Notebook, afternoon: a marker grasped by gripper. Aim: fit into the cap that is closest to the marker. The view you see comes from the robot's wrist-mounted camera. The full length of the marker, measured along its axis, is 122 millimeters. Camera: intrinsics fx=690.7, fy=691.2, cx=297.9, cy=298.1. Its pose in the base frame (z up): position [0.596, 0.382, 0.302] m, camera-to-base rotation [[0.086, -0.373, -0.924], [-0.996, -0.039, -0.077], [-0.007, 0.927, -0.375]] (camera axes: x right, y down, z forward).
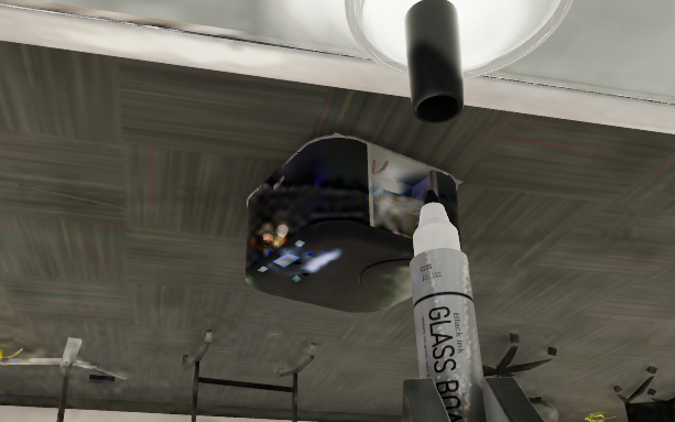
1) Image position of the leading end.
x=430, y=190
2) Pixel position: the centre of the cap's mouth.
x=438, y=108
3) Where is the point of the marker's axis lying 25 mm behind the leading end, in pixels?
x=438, y=265
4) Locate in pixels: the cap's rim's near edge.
x=437, y=95
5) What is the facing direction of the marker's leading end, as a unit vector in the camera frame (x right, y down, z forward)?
[-0.01, -0.89, 0.46]
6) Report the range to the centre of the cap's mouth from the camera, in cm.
23.2 cm
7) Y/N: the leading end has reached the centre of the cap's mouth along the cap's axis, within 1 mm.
No
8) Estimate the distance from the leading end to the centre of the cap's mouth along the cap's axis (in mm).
35
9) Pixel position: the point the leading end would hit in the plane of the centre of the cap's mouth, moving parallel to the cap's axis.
x=423, y=93
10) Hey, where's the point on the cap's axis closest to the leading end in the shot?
x=446, y=203
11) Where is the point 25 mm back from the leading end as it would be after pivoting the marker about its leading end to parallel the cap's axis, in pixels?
x=436, y=269
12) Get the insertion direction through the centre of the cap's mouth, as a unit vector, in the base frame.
[0.00, 0.00, -1.00]
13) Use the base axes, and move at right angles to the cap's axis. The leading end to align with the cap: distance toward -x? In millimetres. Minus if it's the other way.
+7
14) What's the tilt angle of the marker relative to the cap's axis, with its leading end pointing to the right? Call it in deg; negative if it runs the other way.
-2
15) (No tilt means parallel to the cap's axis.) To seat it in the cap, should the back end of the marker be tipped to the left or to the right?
left
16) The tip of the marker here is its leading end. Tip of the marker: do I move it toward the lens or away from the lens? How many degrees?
Toward the lens, 5°
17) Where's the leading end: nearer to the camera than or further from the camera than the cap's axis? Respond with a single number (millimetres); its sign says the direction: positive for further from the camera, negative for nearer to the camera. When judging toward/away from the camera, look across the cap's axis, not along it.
-9
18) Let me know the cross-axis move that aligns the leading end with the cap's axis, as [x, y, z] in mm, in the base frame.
[-7.1, -6.7, 0.0]
